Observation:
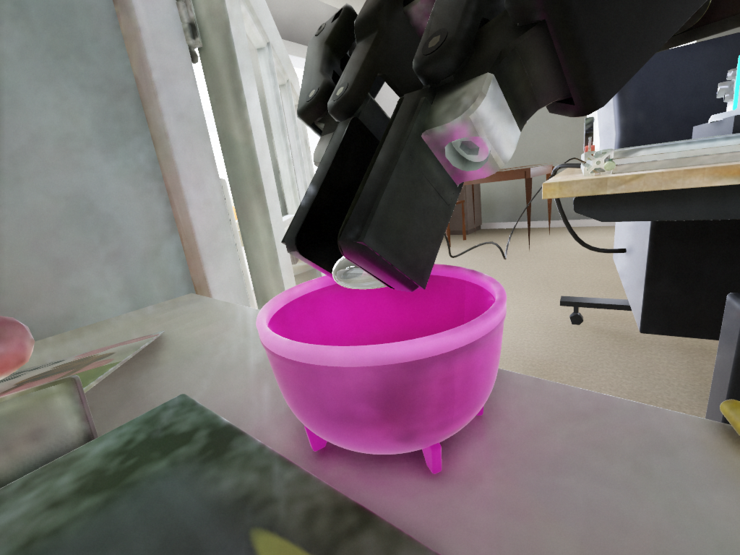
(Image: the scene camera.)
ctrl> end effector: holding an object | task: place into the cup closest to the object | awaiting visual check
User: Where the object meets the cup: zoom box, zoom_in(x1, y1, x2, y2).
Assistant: zoom_in(170, 90, 590, 510)
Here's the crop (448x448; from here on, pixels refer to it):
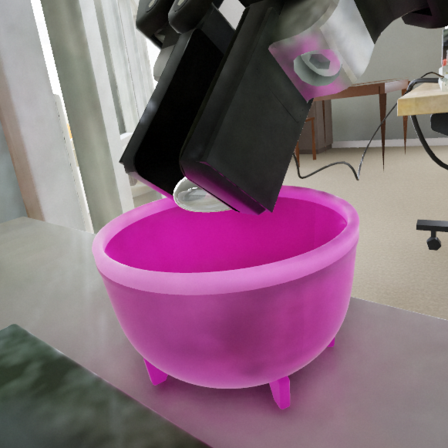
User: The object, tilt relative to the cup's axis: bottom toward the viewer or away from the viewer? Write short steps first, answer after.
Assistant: If it were straight, the object would be seen about 74° from end-on
It's seen about 77° from end-on
Its upper end leans 77 - 74 = 3° away from the viewer, so its bottom points toward the viewer
Answer: Toward
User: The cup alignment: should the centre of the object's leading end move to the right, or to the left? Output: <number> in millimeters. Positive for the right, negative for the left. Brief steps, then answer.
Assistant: Bottom at [217, 204], cup at [222, 217]
Gap along the axis ≈ 3.3 mm
Pushed straight in, it lands at [219, 217]
Its miss has a component of 2.9 px to the left
Scale that way ≈ 4.32 px/mm
Offset = 2.9 / 4.32 = 0.7 mm
Answer: 0.7
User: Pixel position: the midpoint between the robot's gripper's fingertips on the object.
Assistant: [190, 190]
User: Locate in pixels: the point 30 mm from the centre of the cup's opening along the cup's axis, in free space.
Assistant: [204, 82]
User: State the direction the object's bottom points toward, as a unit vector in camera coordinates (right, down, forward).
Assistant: [0.11, 0.97, 0.22]
